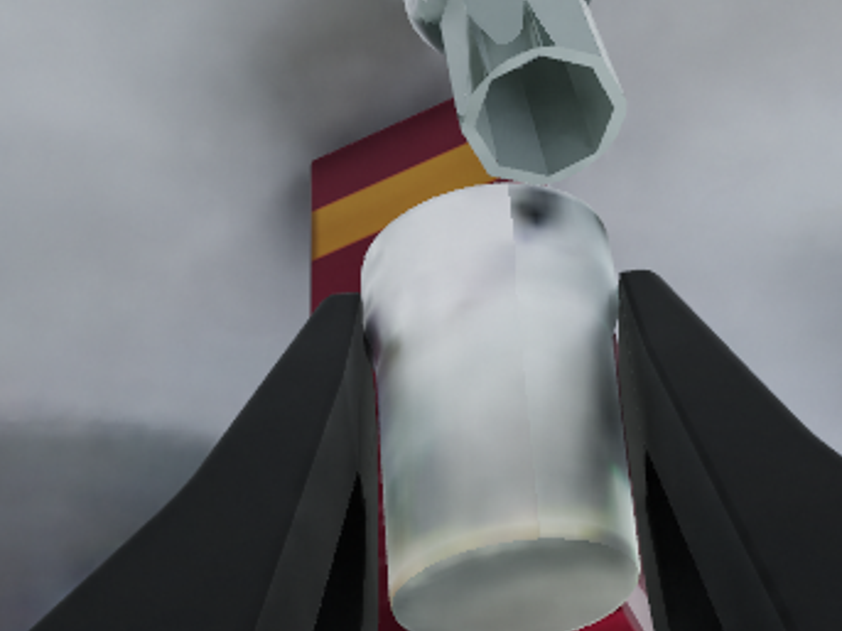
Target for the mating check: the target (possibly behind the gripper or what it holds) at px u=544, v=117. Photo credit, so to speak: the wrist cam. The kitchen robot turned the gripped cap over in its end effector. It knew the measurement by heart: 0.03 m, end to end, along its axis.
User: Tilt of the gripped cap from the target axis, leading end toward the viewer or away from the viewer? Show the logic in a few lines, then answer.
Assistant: Leading end at [484, 255]
20 mm back along its center line: [503, 471]
If it were straight, that would be at [515, 420]
The difference has a component of 55.7 px away from the viewer
At about 9.9 px/mm, that's 55.7 / 9.9 = 5.6 mm
Its rear end leans asin(5.6 / 20) = 16° that way, so its leading end points toward the viewer
So: toward
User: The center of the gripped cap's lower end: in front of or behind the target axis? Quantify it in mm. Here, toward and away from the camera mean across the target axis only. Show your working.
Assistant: Leading end at [484, 255], target at [544, 117]
Gap along the axis ≈ 22.3 mm
Pushed straight on, it lands at [459, 121]
Its miss has a component of 15.7 px toward the viewer
Scale that way ≈ 8.29 px/mm
Offset = 15.7 / 8.29 = 1.9 mm
So: in front, 1.9 mm
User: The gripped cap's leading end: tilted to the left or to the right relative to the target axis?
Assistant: right
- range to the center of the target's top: 13.9 cm
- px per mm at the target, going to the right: 9.7
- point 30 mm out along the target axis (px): [600, 305]
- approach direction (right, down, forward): [-0.11, -0.43, 0.90]
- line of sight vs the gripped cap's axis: 54°
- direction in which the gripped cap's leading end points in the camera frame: [-0.07, -0.68, 0.73]
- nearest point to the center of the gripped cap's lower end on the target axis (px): [583, 248]
